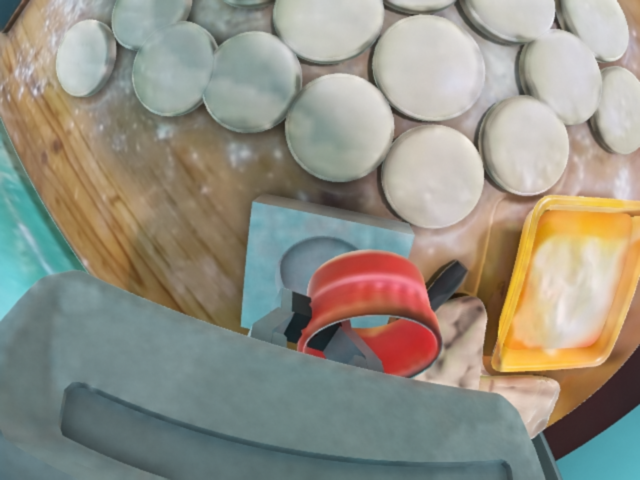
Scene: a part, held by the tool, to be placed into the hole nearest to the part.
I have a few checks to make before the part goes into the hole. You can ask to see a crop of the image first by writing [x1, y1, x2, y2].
[230, 110, 540, 420]
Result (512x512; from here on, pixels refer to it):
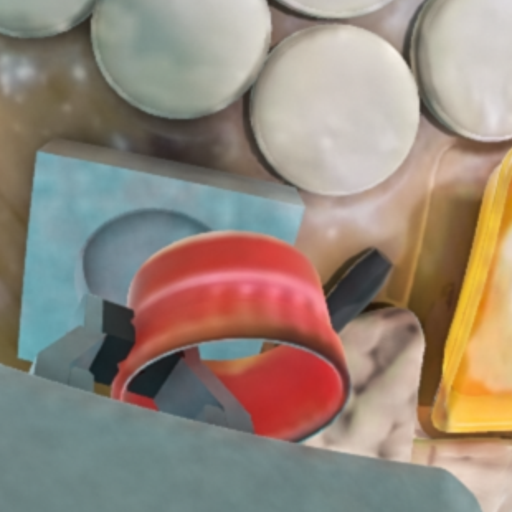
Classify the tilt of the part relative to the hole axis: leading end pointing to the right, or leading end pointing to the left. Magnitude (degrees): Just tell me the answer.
left, 5 deg
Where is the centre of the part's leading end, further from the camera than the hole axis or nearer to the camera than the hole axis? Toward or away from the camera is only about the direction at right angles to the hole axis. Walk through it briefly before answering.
Leading end at (225,304), hole at (155,286)
Gap along the axis ≈ 41.9 mm
Pushed straight in, it lands at (223,254)
Its miss has a component of 39.1 px nearer to the camera
Scale that way ≈ 2.19 px/mm
Offset = 39.1 / 2.19 = 17.9 mm
Answer: nearer
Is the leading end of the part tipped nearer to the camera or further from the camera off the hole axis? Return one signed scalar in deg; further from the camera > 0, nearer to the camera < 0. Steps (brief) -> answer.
Leading end at (225,304)
30 mm back along its center line: (230,378)
If it were straight, that would be at (226,355)
The difference has a component of 26.2 px further from the camera
At about 2.76 px/mm, that's 26.2 / 2.76 = 9.5 mm
Its back end leans asin(9.5 / 30) = 18° that way, so its leading end points nearer to the camera
Answer: -18
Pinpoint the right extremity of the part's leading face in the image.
(318,306)
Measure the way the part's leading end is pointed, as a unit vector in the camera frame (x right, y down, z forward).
[0.04, -0.62, 0.78]
